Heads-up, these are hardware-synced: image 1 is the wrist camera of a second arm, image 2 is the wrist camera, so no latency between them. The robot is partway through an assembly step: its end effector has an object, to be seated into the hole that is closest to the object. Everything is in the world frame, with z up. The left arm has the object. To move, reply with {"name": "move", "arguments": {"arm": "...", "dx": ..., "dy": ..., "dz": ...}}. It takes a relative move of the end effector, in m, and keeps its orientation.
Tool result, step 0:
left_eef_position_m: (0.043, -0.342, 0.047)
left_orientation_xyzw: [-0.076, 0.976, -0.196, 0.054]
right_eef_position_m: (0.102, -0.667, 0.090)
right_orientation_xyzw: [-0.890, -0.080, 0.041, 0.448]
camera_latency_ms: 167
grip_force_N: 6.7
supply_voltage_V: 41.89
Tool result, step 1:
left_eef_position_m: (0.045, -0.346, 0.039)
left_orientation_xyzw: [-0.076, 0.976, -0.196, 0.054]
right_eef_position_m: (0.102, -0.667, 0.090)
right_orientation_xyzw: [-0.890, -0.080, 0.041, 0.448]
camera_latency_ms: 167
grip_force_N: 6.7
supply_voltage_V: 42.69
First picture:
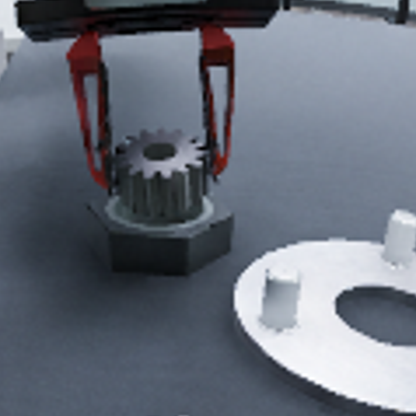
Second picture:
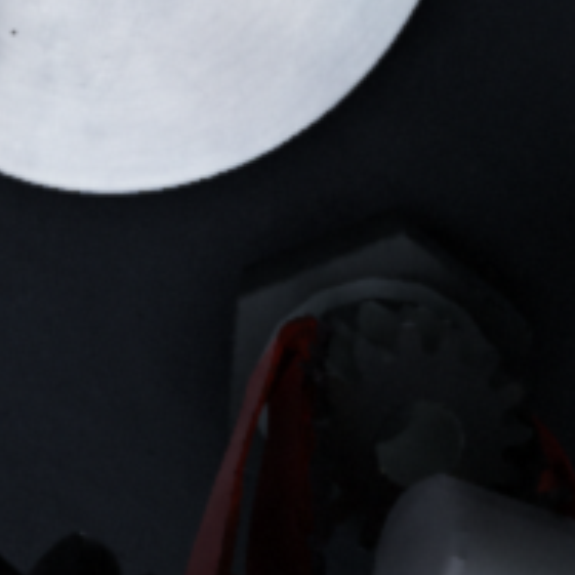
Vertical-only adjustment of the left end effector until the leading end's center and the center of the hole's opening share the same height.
{"name": "move", "arguments": {"arm": "left", "dx": 0.000, "dy": 0.000, "dz": -0.009}}
